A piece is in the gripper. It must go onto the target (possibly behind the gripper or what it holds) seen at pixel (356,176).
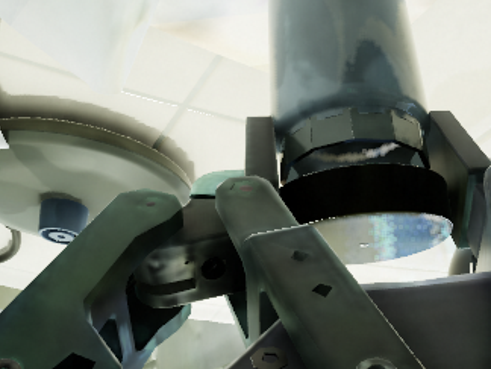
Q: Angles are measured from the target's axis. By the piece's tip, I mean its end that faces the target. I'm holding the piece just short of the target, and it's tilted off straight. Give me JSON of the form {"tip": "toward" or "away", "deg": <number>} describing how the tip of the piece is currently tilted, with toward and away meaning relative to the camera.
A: {"tip": "toward", "deg": 5}
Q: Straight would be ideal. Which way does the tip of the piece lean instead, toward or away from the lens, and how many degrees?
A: Toward the lens, 5°
